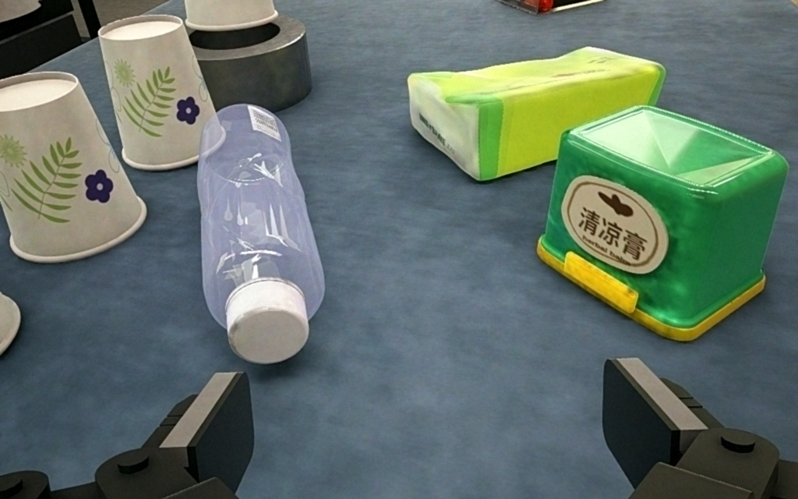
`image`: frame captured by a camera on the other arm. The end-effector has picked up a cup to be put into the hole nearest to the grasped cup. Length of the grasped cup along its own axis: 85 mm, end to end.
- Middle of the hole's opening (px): [232, 34]
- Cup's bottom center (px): [231, 20]
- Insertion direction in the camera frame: [0.04, 0.80, 0.60]
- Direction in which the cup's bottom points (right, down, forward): [0.05, 0.84, 0.54]
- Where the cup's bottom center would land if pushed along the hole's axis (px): [233, 32]
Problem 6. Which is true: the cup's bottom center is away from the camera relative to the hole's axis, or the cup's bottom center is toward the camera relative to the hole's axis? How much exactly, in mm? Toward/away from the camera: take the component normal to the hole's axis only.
Can't tell exactly from this view: somewhere between 1 mm toward and 11 mm away. A closer look or another angle would help.
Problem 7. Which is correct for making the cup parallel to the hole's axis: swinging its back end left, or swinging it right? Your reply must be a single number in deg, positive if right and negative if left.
-1
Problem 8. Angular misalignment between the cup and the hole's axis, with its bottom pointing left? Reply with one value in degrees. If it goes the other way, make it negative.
1
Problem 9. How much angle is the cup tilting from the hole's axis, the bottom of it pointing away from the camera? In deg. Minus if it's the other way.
-4
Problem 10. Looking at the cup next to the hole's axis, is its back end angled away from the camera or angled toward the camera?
Away
